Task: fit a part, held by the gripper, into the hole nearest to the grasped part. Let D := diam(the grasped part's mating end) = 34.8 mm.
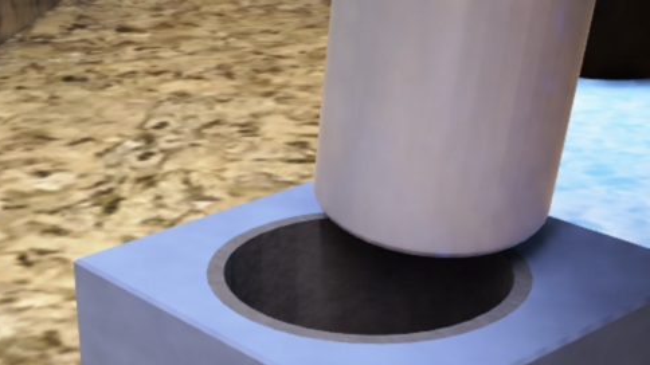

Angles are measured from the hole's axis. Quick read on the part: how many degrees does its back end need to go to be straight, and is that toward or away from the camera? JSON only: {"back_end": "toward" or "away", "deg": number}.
{"back_end": "away", "deg": 8}
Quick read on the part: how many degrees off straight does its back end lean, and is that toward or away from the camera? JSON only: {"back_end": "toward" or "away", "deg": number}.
{"back_end": "toward", "deg": 8}
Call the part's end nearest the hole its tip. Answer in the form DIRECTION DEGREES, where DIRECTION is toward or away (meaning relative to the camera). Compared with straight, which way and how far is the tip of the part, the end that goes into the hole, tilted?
away 8
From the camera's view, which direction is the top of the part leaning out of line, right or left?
Right
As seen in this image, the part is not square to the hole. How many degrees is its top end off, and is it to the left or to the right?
4 degrees, to the right
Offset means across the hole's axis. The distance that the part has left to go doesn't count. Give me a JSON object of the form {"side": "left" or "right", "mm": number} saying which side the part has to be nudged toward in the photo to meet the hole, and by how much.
{"side": "left", "mm": 8.4}
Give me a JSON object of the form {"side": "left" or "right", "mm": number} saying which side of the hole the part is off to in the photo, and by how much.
{"side": "right", "mm": 8.4}
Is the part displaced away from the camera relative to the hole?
Yes
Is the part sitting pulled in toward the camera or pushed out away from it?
Pushed out away from the camera, 13.4 mm.
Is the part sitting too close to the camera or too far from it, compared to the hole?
Too far
